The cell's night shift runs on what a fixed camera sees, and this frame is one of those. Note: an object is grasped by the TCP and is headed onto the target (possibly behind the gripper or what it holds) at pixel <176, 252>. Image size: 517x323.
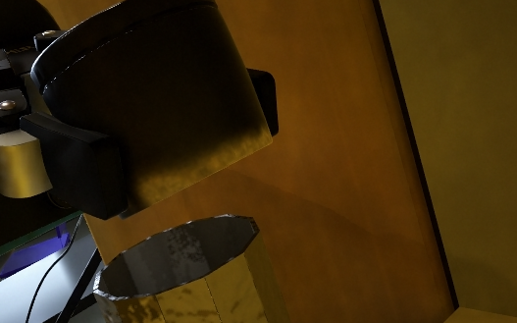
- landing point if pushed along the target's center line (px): (214, 224)
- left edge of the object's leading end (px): (121, 221)
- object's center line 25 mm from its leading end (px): (160, 107)
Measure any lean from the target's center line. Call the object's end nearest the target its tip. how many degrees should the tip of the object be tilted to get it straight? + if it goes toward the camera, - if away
-14°
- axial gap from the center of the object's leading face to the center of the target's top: 14.1 mm
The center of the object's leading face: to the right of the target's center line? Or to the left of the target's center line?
right
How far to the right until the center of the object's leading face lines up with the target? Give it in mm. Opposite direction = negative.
-13.3
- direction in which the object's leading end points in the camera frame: [0.45, 0.89, 0.04]
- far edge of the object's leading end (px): (197, 181)
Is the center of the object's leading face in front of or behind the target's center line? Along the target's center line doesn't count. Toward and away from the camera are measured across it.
behind
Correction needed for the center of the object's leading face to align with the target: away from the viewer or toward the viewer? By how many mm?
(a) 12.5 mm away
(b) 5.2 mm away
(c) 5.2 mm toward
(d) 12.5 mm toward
d
